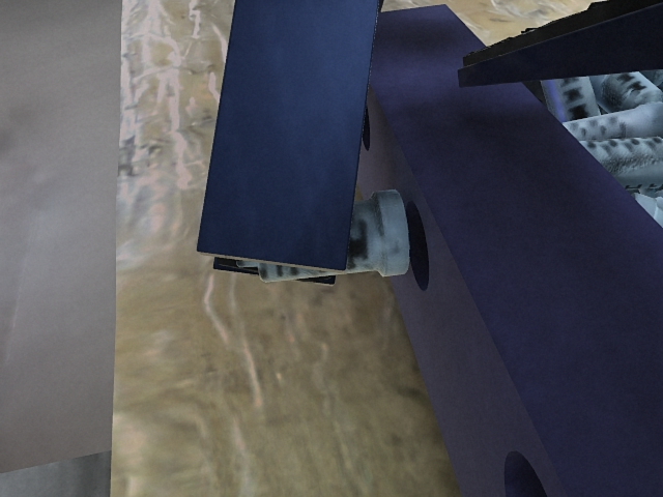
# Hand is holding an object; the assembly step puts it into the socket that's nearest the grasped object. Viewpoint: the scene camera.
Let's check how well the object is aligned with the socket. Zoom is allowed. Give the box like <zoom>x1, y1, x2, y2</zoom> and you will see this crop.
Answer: <zoom>260, 140, 470, 350</zoom>
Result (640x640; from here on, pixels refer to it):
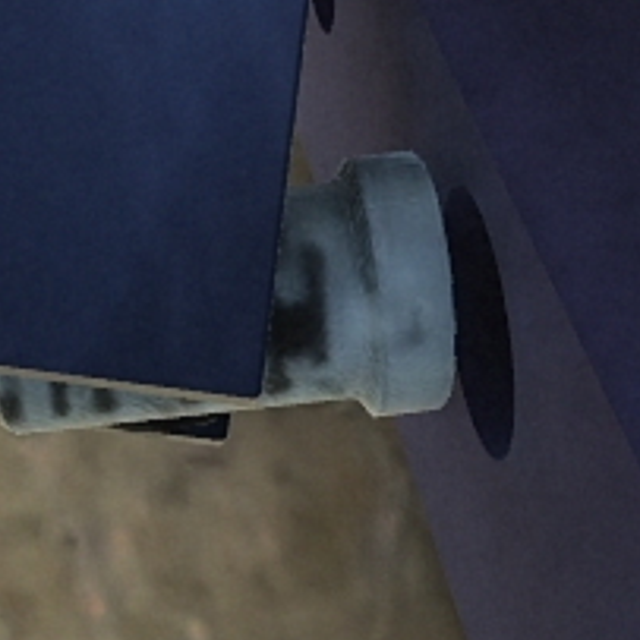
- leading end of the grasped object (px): (428, 279)
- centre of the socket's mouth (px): (476, 322)
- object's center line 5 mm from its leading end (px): (354, 288)
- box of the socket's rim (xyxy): [442, 183, 514, 461]
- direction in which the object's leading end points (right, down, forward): [0.99, -0.12, 0.06]
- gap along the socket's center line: 3 mm
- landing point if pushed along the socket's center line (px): (467, 273)
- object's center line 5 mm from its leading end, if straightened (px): (355, 290)

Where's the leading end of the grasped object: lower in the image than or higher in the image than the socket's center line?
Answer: higher

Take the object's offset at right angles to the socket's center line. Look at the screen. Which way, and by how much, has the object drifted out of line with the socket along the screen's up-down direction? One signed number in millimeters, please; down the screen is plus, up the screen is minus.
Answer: -3 mm

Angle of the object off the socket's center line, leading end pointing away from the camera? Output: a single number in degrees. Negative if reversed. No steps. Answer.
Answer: 0
